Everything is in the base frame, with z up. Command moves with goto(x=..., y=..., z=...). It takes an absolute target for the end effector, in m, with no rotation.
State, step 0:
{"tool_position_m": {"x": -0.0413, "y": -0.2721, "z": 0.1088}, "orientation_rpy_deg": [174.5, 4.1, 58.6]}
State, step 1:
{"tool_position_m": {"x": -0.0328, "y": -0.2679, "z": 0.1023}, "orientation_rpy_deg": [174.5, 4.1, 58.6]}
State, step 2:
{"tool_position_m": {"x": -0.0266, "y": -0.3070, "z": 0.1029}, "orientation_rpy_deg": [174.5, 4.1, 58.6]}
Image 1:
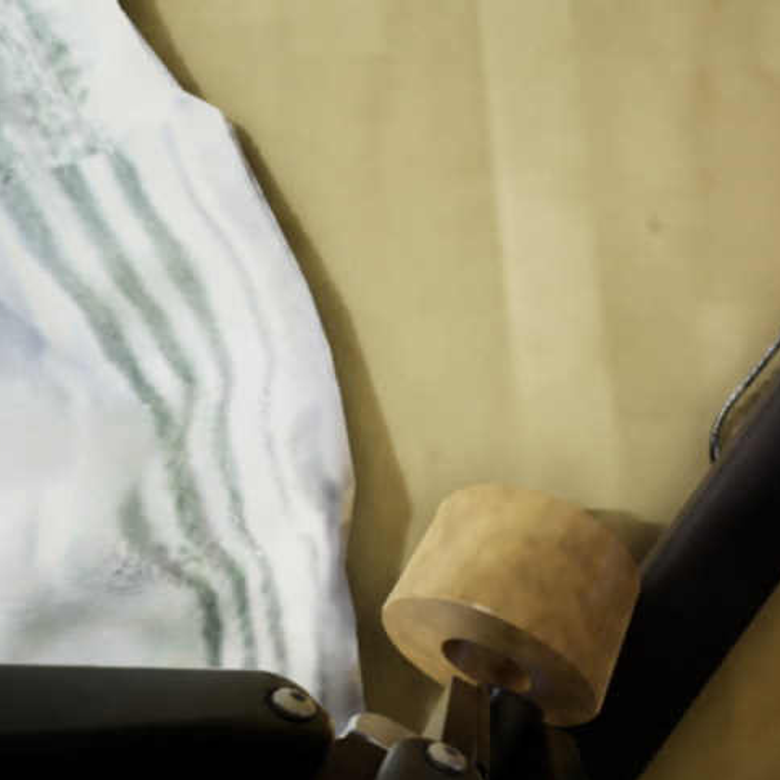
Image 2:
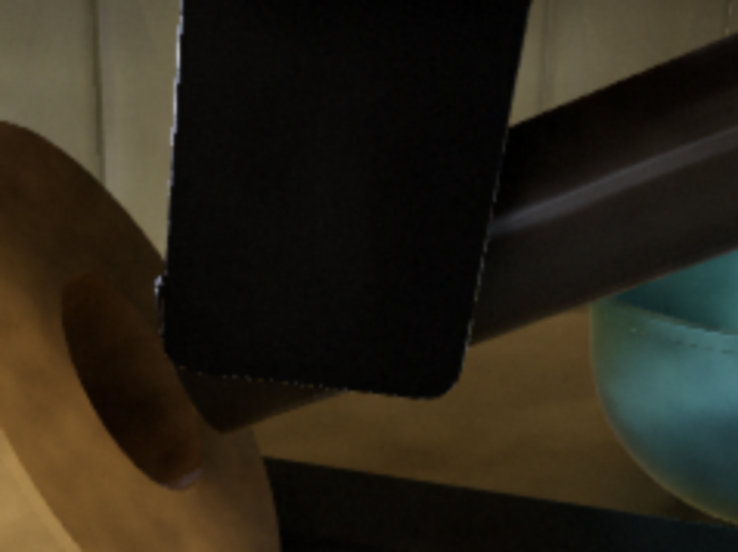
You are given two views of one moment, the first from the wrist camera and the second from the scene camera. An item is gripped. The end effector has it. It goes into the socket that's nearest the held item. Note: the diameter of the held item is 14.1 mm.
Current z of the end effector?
0.1029
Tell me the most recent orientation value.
[174.5, 4.1, 58.6]
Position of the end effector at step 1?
{"x": -0.0328, "y": -0.2679, "z": 0.1023}
